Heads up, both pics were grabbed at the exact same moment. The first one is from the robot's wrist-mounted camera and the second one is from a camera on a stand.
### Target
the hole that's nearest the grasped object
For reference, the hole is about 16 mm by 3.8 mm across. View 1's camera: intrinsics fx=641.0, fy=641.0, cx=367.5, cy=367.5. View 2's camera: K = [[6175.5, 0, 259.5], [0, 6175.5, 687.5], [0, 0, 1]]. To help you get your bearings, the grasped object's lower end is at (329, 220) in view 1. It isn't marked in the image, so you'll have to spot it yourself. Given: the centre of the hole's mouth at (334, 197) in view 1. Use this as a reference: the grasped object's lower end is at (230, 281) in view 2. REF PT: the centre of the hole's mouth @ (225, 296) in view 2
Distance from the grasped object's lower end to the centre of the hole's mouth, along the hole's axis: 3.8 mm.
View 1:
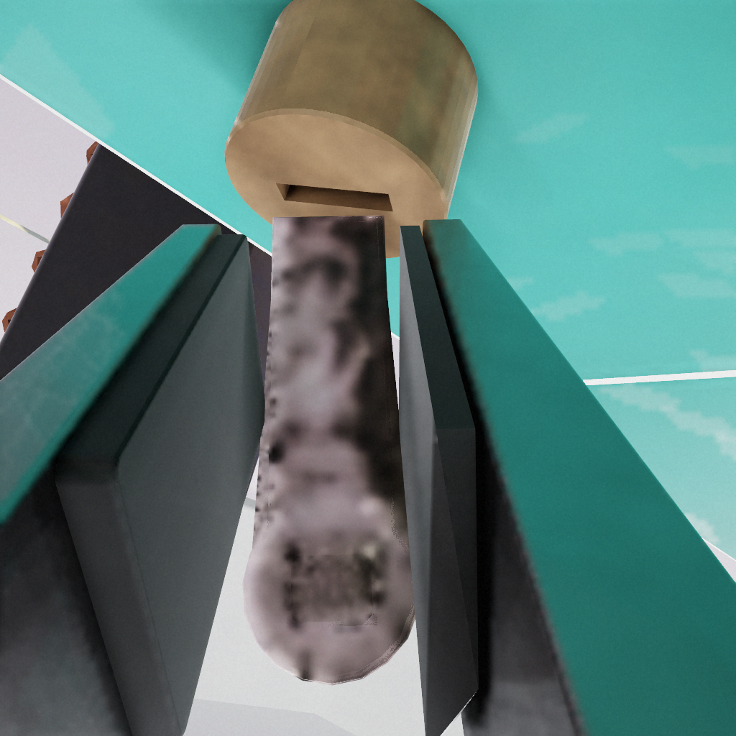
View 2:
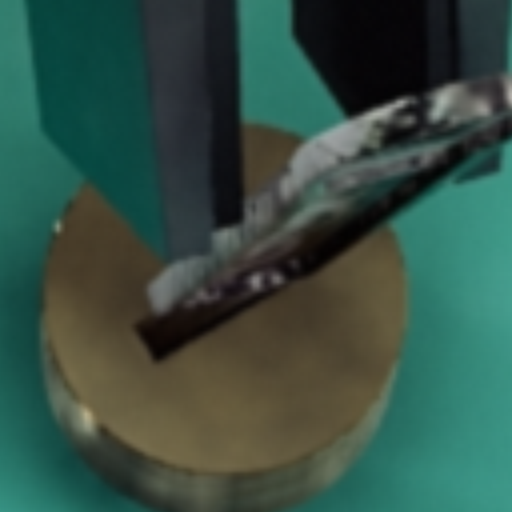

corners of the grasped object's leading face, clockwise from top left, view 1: (272, 215), (384, 214), (383, 225), (275, 226)
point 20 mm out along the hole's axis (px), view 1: (290, 329)
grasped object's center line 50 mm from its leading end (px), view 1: (331, 624)
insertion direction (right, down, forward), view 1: [0.26, -0.91, 0.33]
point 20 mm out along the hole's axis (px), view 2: (232, 240)
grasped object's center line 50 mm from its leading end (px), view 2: (436, 122)
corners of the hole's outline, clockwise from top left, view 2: (132, 325), (294, 229), (318, 267), (155, 363)
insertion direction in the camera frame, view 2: [-0.03, 0.16, 0.99]
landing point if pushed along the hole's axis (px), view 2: (228, 291)
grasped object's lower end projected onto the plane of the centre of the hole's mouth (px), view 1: (336, 196)
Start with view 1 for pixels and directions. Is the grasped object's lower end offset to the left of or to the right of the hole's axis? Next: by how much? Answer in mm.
right, 0.3 mm
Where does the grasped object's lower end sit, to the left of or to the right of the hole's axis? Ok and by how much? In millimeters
right, 0.3 mm
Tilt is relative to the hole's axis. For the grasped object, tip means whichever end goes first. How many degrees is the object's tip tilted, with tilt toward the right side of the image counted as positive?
-17°
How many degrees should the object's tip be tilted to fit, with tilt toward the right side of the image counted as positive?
17°
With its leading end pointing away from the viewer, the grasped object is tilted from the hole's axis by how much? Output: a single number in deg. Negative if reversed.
-1
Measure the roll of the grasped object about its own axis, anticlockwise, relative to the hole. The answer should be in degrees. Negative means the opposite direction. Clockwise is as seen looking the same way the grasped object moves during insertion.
-13
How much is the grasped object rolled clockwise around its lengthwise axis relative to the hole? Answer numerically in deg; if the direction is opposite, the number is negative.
13
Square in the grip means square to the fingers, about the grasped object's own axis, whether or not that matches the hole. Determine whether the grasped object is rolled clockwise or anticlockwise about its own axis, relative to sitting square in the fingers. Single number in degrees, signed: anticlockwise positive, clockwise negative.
-1
